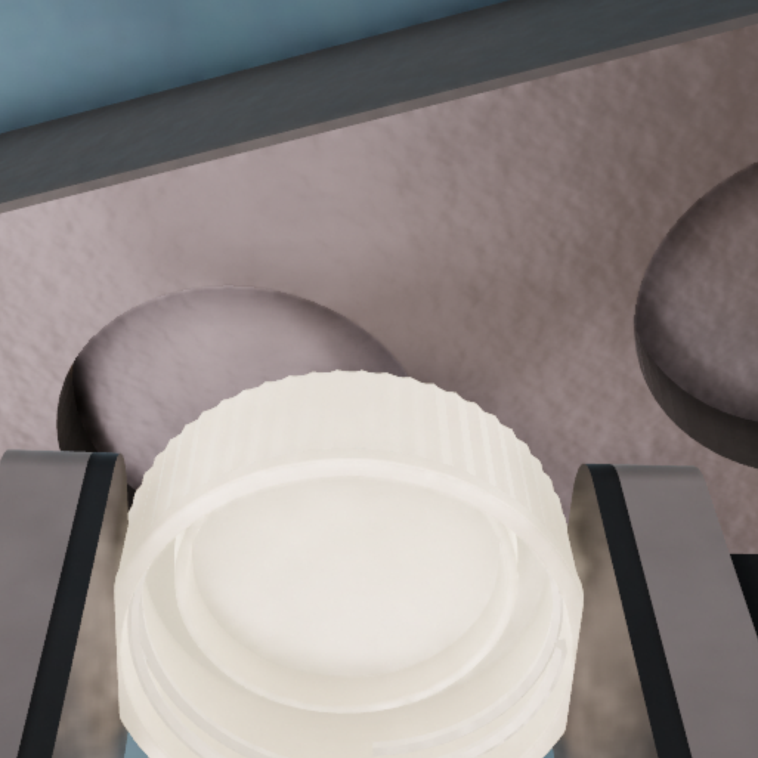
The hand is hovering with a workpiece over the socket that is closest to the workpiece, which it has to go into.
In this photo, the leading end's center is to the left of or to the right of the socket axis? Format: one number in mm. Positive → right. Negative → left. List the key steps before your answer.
Leading end at (345, 549), socket at (242, 443)
Gap along the axis ≈ 21.8 mm
Pushed straight in, it lands at (362, 360)
Its miss has a component of 107.7 px right
Scale that way ≈ 12.69 px/mm
Offset = 107.7 / 12.69 = 8.5 mm
So: 8.5
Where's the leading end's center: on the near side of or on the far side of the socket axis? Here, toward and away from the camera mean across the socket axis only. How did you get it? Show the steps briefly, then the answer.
Leading end at (345, 549), socket at (242, 443)
Gap along the axis ≈ 21.8 mm
Pushed straight in, it lands at (362, 360)
Its miss has a component of 98.7 px to the near side
Scale that way ≈ 10.17 px/mm
Offset = 98.7 / 10.17 = 9.7 mm
So: near side
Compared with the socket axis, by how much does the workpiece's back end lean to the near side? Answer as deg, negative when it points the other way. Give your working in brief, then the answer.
If it were straight, the workpiece would be seen about 42° from end-on
It's seen about 38° from end-on
Its back end leans 42 - 38 = 4° to the near side, so its leading end points to the far side
So: 4
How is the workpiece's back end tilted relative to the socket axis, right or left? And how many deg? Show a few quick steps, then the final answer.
Leading end at (345, 549)
10 mm back along its center line: (346, 651)
If it were straight, that would be at (336, 658)
The difference has a component of 9.0 px right
At about 16.37 px/mm, that's 9.0 / 16.37 = 0.5 mm
Its back end leans asin(0.5 / 10) = 3° that way, so its leading end points left
So: right, 3°
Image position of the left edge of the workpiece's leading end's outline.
(126, 527)
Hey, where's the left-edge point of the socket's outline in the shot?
(56, 418)
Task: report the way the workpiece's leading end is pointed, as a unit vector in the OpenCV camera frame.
[0.00, -0.51, 0.86]
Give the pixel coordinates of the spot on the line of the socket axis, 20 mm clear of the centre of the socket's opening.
(210, 618)
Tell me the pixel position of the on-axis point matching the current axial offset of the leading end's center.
(207, 637)
